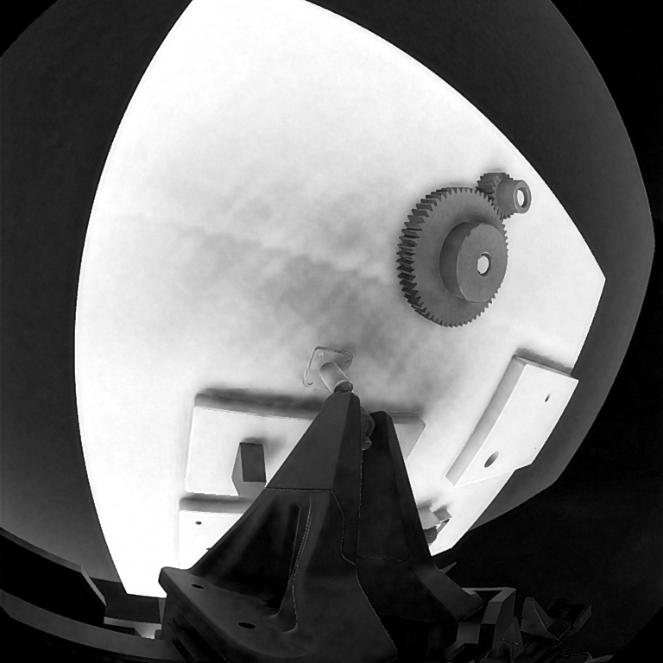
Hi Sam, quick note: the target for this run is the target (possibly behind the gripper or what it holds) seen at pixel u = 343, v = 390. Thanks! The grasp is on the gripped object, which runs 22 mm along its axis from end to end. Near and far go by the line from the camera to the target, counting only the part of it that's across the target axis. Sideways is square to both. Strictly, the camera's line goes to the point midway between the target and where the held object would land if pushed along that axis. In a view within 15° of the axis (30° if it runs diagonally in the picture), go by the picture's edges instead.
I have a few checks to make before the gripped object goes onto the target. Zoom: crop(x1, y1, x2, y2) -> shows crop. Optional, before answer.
crop(290, 360, 400, 470)
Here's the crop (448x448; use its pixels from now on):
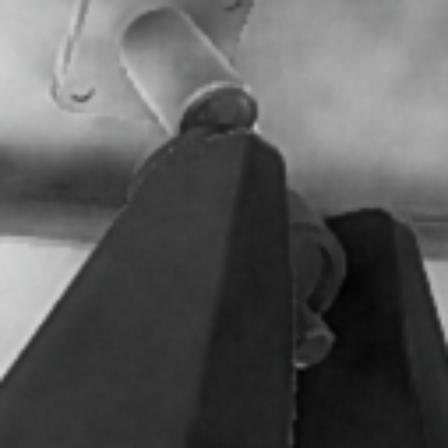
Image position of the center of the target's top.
(218, 123)
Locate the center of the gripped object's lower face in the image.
(200, 190)
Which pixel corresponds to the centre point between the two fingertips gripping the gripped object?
(269, 182)
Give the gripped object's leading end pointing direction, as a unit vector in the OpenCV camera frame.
[-0.36, -0.35, 0.86]
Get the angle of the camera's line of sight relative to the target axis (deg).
41
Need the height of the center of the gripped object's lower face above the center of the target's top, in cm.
0.31
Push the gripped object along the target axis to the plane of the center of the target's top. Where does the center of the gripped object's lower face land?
(187, 171)
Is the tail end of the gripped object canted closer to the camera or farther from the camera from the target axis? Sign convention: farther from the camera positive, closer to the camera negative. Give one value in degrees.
0
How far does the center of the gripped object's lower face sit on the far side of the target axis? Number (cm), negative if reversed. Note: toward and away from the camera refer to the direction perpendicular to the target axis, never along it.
0.25
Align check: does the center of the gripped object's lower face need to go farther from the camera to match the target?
No
